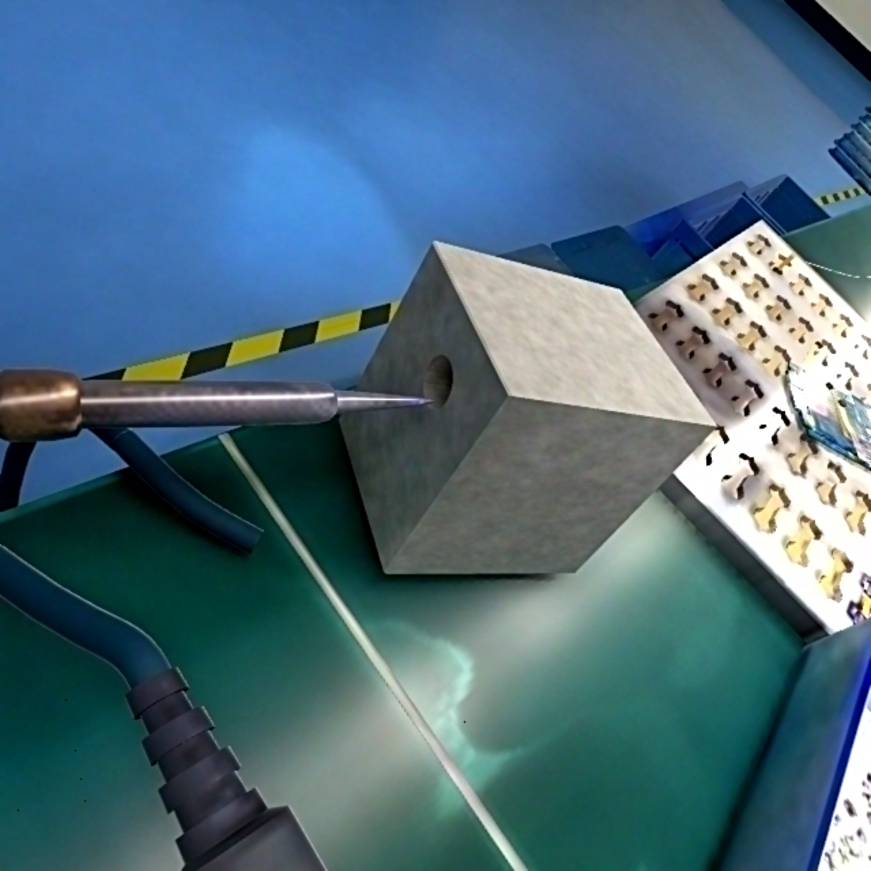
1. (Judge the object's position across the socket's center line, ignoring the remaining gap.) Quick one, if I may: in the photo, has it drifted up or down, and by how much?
Down, 4 mm
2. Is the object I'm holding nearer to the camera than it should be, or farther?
It's nearer than it should be.
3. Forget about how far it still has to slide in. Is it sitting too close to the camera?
Yes
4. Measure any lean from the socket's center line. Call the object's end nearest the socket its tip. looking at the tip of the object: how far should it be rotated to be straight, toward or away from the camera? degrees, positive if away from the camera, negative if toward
+8°
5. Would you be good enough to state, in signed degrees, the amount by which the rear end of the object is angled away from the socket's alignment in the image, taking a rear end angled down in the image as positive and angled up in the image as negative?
+8°
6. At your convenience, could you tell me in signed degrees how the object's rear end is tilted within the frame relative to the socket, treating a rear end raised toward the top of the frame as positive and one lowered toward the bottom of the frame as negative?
-8°
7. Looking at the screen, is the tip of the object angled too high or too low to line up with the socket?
Too high
